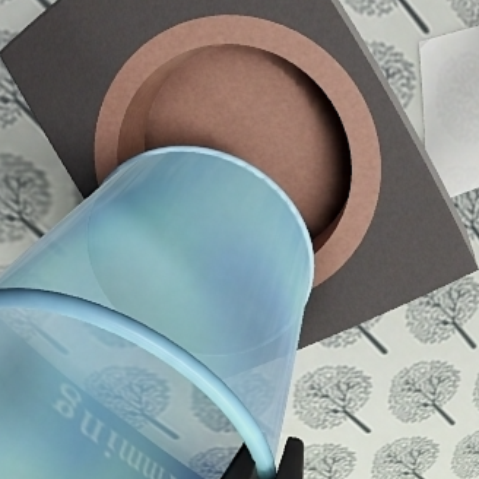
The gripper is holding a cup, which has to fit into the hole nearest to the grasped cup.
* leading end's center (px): (195, 258)
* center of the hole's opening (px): (228, 167)
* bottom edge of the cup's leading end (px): (200, 352)
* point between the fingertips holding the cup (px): (278, 442)
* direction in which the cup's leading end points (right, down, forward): [0.24, -0.40, 0.88]
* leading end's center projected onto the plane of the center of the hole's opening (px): (205, 247)
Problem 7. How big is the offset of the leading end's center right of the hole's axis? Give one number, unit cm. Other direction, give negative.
-0.9
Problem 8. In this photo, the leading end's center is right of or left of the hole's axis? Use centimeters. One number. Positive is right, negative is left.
-0.9
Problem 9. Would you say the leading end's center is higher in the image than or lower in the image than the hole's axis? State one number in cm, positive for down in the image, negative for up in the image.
3.1
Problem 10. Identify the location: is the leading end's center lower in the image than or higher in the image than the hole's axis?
lower
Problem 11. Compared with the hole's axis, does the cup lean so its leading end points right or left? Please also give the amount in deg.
3° left
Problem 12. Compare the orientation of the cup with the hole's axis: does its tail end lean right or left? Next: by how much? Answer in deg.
3° right
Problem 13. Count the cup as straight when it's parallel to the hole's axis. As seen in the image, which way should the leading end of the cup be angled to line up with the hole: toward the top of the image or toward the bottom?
bottom
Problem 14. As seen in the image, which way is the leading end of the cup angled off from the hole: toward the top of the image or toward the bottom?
top
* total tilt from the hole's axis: 7°
